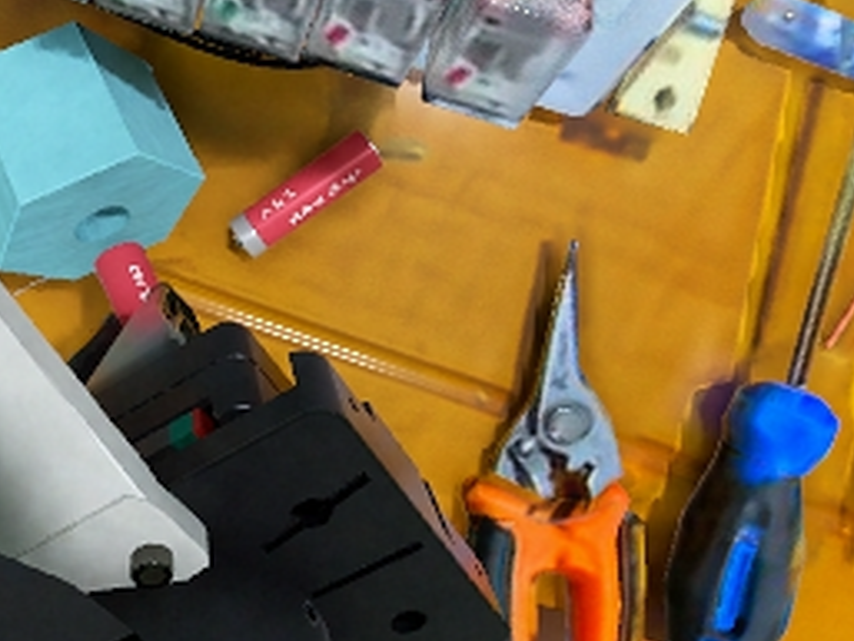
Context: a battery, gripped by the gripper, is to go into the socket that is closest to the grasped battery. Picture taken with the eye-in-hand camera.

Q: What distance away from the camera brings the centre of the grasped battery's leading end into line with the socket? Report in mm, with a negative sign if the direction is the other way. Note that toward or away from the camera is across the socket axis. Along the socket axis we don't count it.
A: -9.2
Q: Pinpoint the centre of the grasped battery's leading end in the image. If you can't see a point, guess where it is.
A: (116, 253)
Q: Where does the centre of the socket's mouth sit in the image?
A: (102, 224)
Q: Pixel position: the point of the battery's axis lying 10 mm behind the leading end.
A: (131, 284)
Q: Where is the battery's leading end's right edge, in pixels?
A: (140, 242)
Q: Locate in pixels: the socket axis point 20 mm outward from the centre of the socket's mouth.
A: (131, 287)
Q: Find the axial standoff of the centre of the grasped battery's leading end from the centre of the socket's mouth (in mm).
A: 5.3
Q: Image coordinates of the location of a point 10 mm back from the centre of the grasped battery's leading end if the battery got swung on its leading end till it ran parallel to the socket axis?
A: (130, 284)
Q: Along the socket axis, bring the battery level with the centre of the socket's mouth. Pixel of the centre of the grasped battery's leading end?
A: (109, 237)
